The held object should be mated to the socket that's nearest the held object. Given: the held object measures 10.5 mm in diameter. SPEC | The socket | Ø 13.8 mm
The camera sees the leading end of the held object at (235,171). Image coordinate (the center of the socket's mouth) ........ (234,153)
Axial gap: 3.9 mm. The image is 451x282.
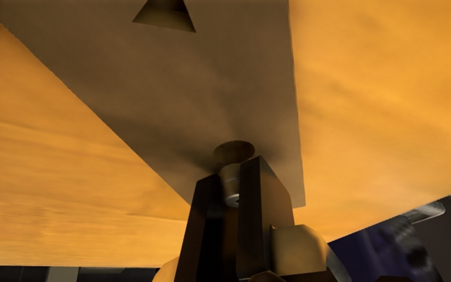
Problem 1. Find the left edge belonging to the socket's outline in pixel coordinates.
(212,156)
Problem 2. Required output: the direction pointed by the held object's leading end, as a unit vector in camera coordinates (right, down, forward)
[-0.09, -0.80, 0.59]
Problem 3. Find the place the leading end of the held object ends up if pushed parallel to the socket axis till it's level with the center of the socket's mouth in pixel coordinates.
(233,161)
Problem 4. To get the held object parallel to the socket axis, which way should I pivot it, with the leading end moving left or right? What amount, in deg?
1° left
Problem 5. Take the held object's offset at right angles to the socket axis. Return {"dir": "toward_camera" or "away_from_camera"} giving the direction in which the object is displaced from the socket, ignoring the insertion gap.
{"dir": "away_from_camera"}
